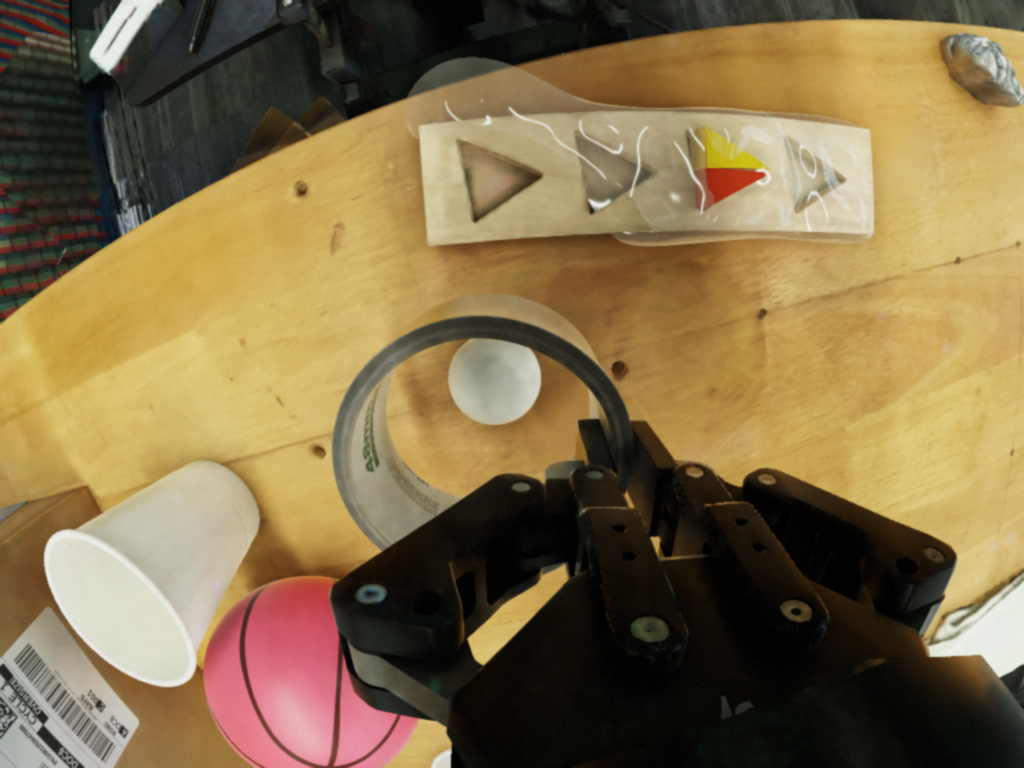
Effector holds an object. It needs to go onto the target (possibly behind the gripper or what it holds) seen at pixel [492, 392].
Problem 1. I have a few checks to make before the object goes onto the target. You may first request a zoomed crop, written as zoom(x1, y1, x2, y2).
zoom(250, 180, 660, 590)
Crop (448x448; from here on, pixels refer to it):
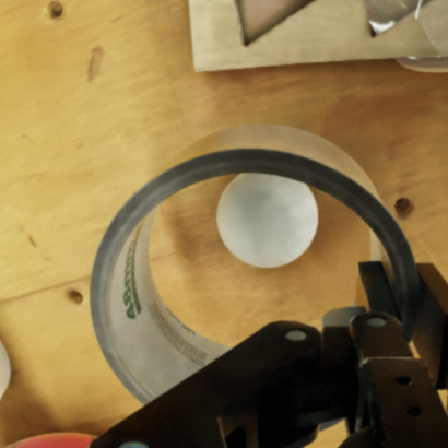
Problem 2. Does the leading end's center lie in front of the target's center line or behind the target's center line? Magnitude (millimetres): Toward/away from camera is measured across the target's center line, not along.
Behind, 4 mm
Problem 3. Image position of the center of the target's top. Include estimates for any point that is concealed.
(265, 231)
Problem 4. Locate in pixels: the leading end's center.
(257, 251)
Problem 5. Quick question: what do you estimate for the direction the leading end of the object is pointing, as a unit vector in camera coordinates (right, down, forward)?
[0.01, -0.29, 0.96]
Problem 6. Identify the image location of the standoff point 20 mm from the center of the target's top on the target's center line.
(262, 250)
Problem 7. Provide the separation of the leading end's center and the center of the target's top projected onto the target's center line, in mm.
9 mm
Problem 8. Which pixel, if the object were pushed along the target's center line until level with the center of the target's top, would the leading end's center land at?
(258, 242)
